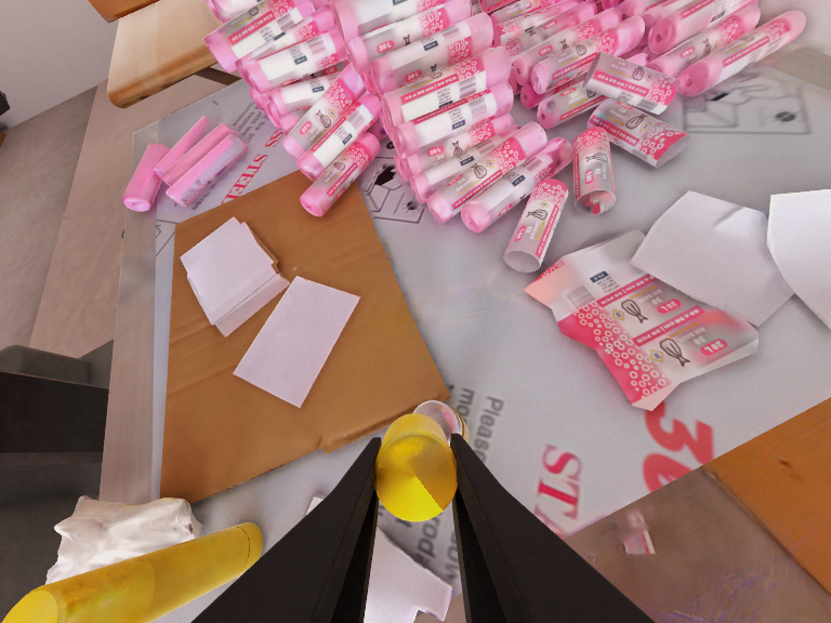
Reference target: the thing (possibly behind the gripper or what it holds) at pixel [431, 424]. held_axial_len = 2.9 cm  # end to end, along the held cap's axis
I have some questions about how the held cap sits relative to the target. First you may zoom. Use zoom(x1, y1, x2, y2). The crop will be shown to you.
zoom(300, 370, 460, 530)
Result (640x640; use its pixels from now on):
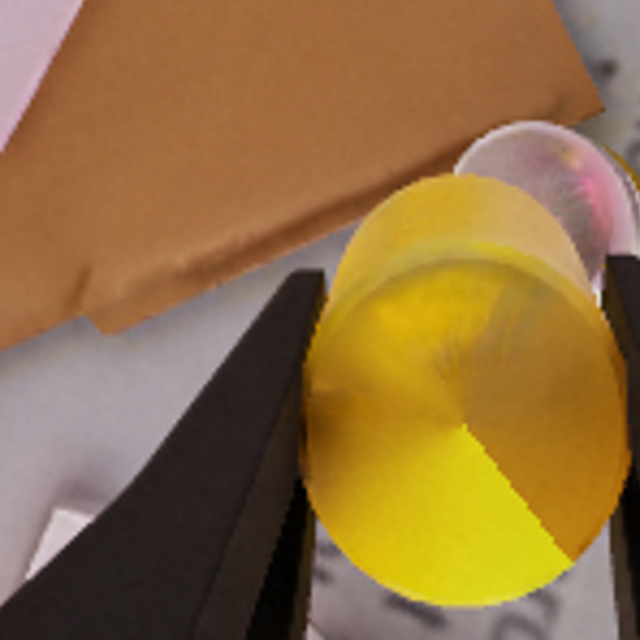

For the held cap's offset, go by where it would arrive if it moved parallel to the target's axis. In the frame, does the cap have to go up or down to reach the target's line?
It has to go up in the frame.

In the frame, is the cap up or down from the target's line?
It's down from the line in the frame.

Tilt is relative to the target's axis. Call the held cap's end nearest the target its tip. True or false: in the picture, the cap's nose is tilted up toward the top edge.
True

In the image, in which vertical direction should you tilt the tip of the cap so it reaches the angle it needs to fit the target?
Down

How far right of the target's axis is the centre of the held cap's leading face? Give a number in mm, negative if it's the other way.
-6

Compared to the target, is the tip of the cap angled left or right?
Left.
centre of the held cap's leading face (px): (460, 308)
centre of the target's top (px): (526, 216)
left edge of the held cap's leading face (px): (331, 317)
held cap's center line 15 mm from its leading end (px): (462, 360)
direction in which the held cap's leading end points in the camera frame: [-0.01, 0.16, 0.99]
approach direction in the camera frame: [0.20, 0.42, 0.88]

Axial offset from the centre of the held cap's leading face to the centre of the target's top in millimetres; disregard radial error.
Hard to tell when looking along the axis: probably 1 to 15 mm. A side view would settle it.
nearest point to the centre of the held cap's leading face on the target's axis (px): (518, 212)
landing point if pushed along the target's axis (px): (470, 309)
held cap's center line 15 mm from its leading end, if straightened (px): (425, 307)
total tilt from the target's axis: 20.3°
